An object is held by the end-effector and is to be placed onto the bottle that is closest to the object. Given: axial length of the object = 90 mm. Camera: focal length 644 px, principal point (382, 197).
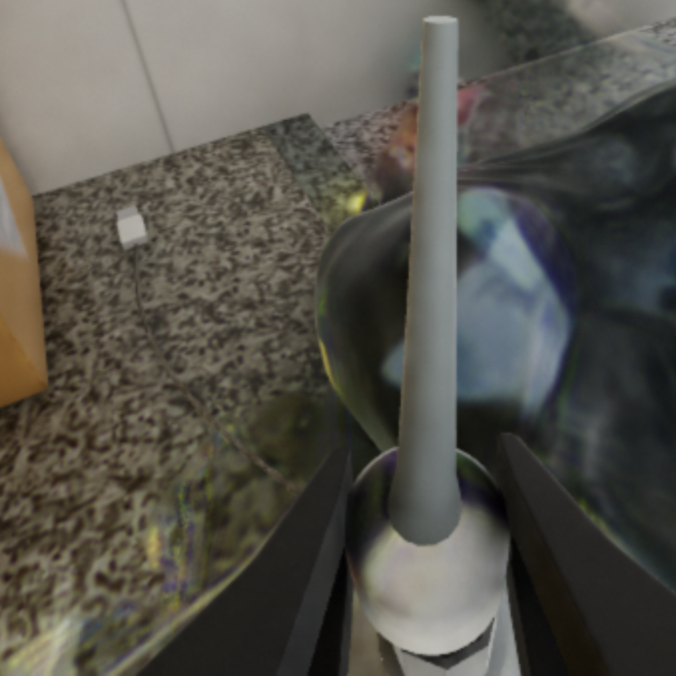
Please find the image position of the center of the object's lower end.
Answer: (428, 565)
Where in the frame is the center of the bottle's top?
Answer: (440, 600)
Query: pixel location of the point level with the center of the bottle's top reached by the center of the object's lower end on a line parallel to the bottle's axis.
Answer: (429, 584)
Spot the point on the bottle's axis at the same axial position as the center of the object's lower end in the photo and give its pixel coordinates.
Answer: (440, 582)
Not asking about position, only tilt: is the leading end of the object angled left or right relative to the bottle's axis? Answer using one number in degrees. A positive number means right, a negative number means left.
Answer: 0
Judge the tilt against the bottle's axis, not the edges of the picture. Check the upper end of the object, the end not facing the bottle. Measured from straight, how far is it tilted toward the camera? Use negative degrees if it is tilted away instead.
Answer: 3°
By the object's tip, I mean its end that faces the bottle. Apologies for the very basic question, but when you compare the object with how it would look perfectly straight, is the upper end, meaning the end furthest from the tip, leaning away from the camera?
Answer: No
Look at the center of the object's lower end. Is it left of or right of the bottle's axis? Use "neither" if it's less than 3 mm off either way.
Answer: neither
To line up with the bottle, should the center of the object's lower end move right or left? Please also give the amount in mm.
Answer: 1.8 mm right
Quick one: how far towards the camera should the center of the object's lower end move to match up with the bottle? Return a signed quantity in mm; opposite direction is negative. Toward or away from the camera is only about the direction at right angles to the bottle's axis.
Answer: 2.5
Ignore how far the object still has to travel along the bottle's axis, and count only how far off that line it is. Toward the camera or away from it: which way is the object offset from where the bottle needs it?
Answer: Away
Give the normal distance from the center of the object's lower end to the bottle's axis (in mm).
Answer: 3.1
